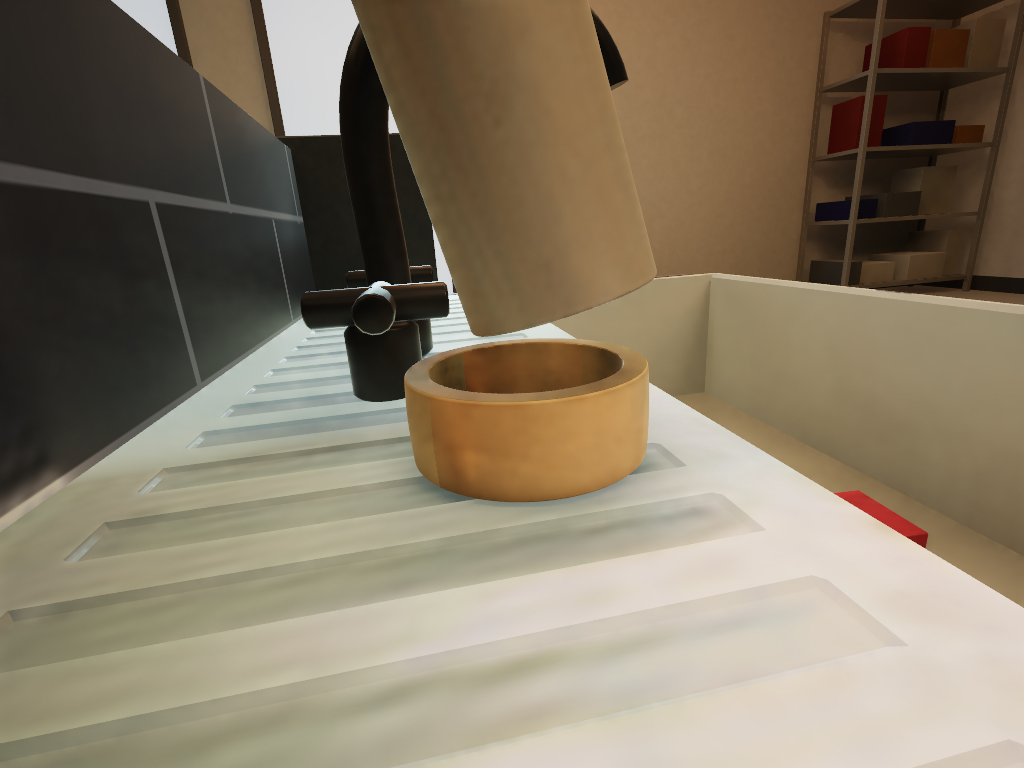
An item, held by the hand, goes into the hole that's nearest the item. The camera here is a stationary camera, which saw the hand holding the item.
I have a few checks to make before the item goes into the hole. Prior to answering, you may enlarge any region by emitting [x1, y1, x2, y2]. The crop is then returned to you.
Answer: [190, 0, 810, 620]
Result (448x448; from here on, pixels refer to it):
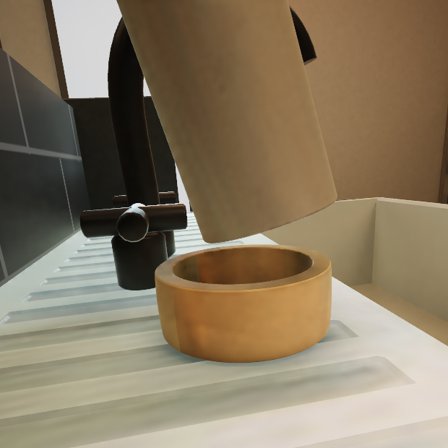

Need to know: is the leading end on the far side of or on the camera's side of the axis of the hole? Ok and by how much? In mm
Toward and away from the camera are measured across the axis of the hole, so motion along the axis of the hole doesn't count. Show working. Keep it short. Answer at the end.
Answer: Leading end at (268, 219), hole at (241, 262)
Gap along the axis ≈ 10.2 mm
Pushed straight in, it lands at (270, 265)
Its miss has a component of 4.8 px towards the camera
Scale that way ≈ 1.13 px/mm
Offset = 4.8 / 1.13 = 4.2 mm
Answer: camera's side, 4.2 mm

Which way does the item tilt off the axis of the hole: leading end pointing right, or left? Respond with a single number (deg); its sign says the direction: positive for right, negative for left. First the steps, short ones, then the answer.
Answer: Leading end at (268, 219)
30 mm back along its center line: (223, 71)
If it were straight, that would be at (263, 61)
The difference has a component of 41.2 px left
At about 5.24 px/mm, that's 41.2 / 5.24 = 7.9 mm
Its tail end leans asin(7.9 / 30) = 15° that way, so its leading end points right
Answer: 15

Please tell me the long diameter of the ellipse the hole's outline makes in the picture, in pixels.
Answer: 141 px

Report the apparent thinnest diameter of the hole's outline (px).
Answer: 36 px

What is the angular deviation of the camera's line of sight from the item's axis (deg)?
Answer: 83°

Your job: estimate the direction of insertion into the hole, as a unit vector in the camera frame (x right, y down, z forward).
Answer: [0.06, 0.95, 0.29]

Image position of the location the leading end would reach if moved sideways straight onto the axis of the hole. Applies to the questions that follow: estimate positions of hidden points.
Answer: (239, 218)
